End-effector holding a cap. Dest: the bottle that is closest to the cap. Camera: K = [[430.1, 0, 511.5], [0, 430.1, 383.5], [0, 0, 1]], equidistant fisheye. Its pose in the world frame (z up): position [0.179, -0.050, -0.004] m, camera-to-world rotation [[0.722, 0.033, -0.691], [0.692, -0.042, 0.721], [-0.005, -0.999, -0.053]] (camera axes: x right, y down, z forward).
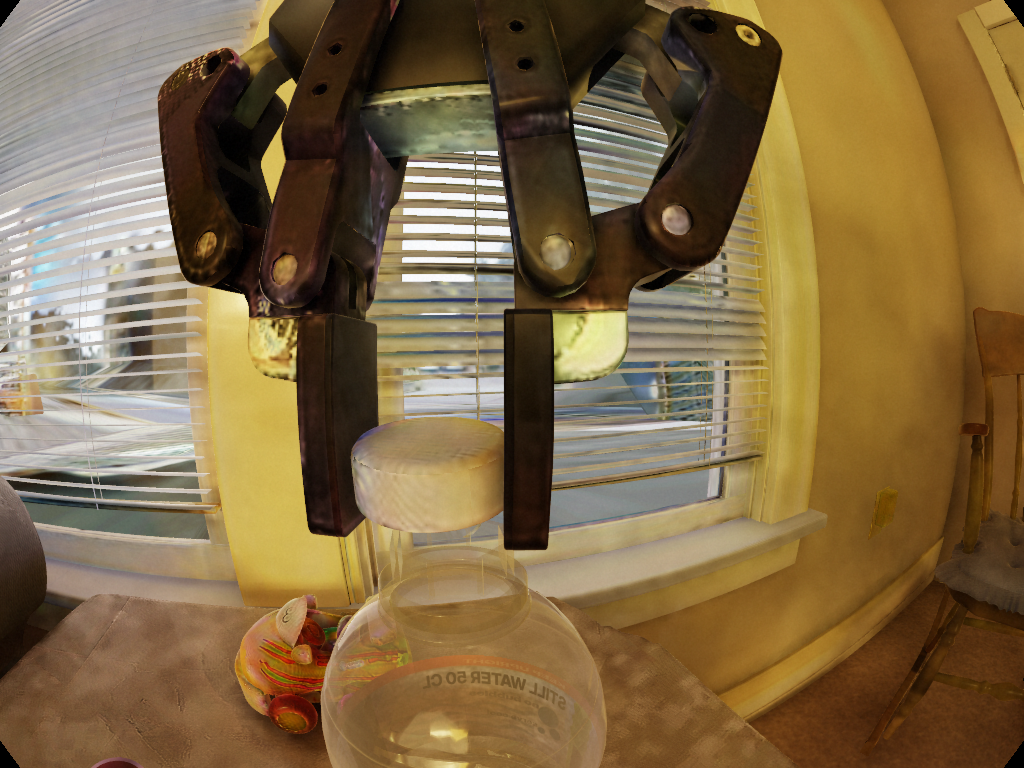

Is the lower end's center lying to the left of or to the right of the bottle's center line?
Left

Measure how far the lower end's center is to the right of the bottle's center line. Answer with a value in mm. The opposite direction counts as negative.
-2.6

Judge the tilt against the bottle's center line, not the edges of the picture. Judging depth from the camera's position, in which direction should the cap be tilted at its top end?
Away from the camera's position

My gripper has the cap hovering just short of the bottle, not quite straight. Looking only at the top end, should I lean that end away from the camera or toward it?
Away from the camera.

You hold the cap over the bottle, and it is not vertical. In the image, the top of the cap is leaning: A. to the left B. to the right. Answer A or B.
A

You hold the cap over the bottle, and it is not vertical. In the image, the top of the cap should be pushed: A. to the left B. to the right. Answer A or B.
B

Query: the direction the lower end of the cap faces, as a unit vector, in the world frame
[-0.11, 0.12, -0.99]

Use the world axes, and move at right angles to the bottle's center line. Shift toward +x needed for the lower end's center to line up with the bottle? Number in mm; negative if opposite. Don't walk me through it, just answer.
2.7

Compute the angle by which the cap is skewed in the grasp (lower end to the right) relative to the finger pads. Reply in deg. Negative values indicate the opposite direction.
0

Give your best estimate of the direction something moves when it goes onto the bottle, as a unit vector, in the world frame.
[0.00, 0.00, -1.00]

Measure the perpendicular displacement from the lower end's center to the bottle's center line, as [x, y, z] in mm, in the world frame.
[2.7, 1.3, 0.0]

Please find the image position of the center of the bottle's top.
(450, 536)

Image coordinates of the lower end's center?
(434, 492)

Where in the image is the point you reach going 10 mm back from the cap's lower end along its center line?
(430, 441)

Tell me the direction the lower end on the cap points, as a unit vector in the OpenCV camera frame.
[0.01, 0.98, 0.21]

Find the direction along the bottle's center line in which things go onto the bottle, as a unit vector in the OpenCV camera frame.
[0.01, 1.00, 0.05]

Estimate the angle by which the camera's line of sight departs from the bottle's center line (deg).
67°

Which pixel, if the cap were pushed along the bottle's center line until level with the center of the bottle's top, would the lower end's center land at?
(436, 533)
